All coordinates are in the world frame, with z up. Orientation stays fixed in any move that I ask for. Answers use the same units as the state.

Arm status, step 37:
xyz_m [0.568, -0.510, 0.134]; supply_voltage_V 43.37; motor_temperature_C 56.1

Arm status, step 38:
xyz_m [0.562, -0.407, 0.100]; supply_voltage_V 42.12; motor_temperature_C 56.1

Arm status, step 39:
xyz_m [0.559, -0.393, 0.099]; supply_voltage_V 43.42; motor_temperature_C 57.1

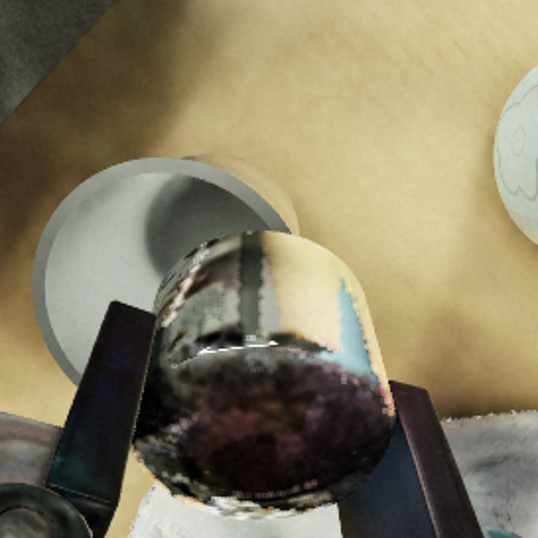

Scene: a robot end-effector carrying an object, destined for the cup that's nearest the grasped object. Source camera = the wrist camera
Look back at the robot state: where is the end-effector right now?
[0.559, -0.393, 0.099]
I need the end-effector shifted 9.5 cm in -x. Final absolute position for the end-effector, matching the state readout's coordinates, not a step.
[0.464, -0.393, 0.099]
